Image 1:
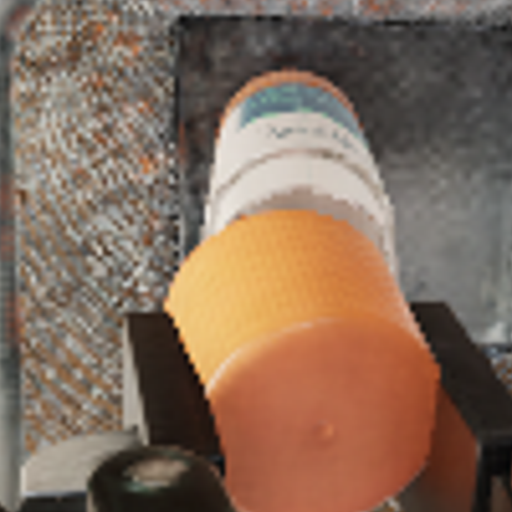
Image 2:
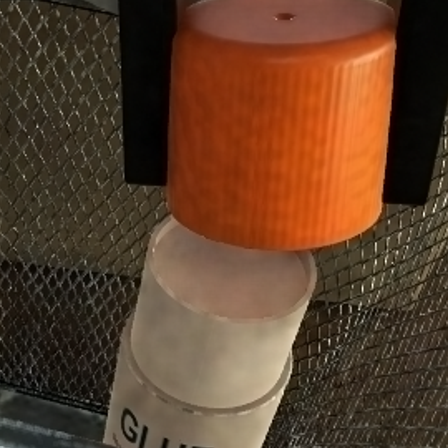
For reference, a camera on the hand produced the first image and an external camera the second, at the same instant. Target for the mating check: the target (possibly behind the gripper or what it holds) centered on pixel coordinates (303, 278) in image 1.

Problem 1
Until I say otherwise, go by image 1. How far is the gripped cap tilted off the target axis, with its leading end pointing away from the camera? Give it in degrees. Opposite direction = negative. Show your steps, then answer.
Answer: If it were straight, the gripped cap would be seen about 17° from end-on
It's seen about 32° from end-on
Its rear end leans 32 - 17 = 15° farther from the camera, so its leading end points closer to the camera
Answer: -15
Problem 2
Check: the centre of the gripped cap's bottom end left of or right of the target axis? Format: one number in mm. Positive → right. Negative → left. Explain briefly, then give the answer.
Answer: Leading end at (280, 313), target at (303, 278)
Gap along the axis ≈ 10.6 mm
Pushed straight on, it lands at (279, 289)
Its miss has a component of 24.8 px left
Scale that way ≈ 7.94 px/mm
Offset = 24.8 / 7.94 = 3.1 mm
Answer: -3.1
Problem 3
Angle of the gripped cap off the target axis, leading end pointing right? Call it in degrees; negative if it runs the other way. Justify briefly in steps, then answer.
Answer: Leading end at (280, 313)
20 mm back along its center line: (314, 407)
If it were straight, that would be at (282, 367)
The difference has a component of 29.5 px right
At about 9.4 px/mm, that's 29.5 / 9.4 = 3.1 mm
Its rear end leans asin(3.1 / 20) = 9° that way, so its leading end points left
Answer: -9
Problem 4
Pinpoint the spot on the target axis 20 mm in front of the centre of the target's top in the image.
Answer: (307, 325)
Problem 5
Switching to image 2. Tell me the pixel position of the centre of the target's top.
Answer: (231, 259)
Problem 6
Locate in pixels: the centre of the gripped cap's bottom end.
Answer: (271, 201)
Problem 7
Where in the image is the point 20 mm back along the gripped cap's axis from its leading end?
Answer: (282, 52)
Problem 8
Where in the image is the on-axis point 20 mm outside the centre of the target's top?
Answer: (263, 147)
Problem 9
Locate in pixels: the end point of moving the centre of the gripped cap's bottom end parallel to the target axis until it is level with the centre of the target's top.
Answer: (254, 257)
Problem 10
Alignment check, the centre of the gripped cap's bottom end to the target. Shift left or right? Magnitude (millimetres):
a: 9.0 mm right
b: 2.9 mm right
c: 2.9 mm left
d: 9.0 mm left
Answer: c
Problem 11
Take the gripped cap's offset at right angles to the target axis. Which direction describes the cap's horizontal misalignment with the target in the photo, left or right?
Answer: Right
